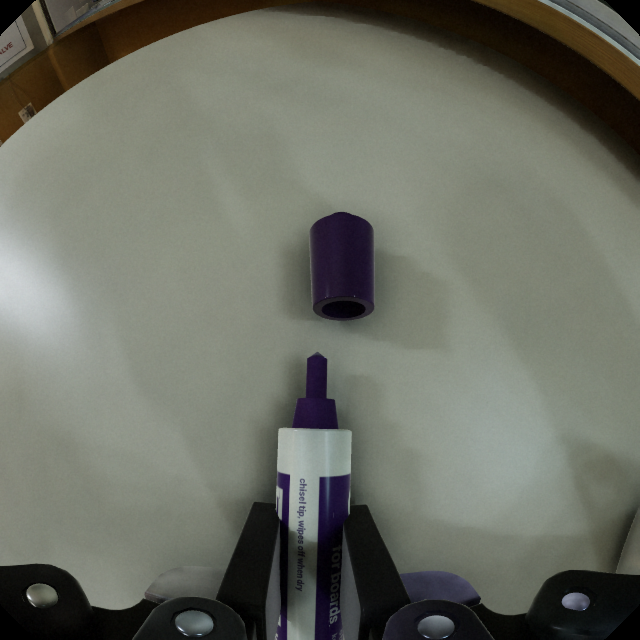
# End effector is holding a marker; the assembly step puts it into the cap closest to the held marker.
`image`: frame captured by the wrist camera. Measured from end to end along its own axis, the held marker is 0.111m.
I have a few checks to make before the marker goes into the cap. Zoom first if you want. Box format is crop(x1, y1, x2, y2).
crop(190, 250, 430, 490)
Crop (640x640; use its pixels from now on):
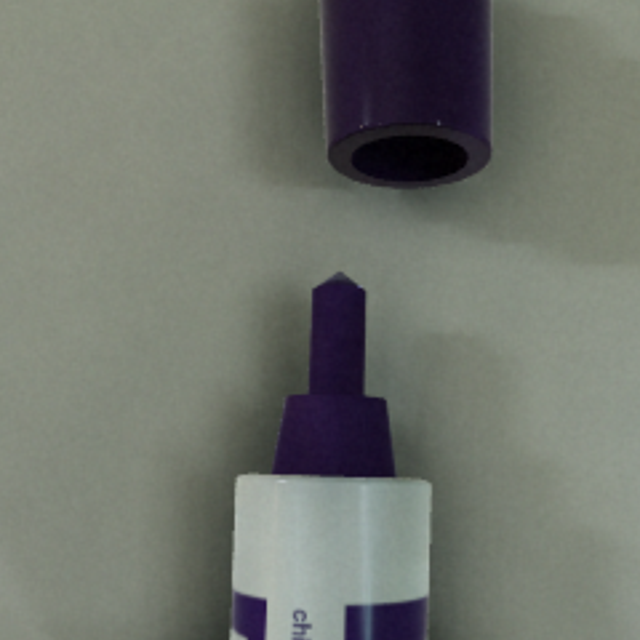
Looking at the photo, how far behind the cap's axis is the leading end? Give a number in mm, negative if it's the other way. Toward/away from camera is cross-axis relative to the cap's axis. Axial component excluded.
1.5
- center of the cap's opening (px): [409, 160]
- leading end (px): [339, 270]
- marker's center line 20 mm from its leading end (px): [333, 489]
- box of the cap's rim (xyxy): [350, 134, 468, 181]
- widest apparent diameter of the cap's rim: 118 px
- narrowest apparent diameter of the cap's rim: 47 px
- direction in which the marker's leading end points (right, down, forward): [0.03, -0.92, 0.38]
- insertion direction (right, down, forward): [0.01, -0.93, 0.36]
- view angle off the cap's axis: 67°
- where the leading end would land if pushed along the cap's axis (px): [341, 166]
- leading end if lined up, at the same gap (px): [411, 266]
